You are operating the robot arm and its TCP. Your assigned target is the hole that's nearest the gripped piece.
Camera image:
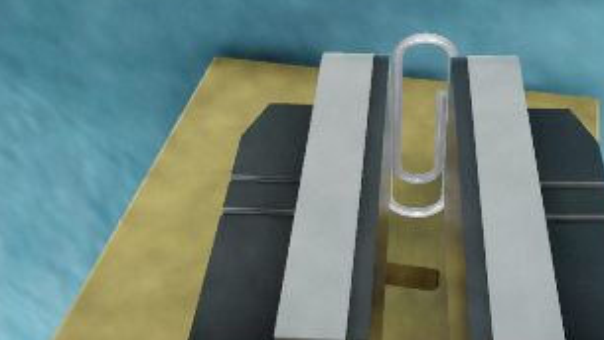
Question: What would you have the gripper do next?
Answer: Tilt the gripped piece's back end 10° to the far side, pivoting on its leading end. Roll it 9° clockwise, as seen from its back end. Move the gripped piece 2 mm left and 2 mm to the far side. Then guide it straight in.
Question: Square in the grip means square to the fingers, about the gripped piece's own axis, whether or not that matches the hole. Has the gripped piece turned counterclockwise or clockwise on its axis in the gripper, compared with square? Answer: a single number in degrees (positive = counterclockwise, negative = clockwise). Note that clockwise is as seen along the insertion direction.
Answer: 1
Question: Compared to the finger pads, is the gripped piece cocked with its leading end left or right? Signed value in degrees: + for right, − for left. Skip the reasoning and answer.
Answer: 0
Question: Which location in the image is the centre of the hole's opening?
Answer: (398, 275)
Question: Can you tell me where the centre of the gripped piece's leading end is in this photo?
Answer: (416, 215)
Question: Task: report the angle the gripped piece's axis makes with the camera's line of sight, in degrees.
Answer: 37
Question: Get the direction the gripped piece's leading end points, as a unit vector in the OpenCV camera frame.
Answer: [-0.01, 0.74, 0.67]
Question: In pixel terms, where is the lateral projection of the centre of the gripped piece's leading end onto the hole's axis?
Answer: (400, 205)
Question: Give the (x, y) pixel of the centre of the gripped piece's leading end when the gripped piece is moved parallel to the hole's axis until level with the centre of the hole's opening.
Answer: (414, 285)
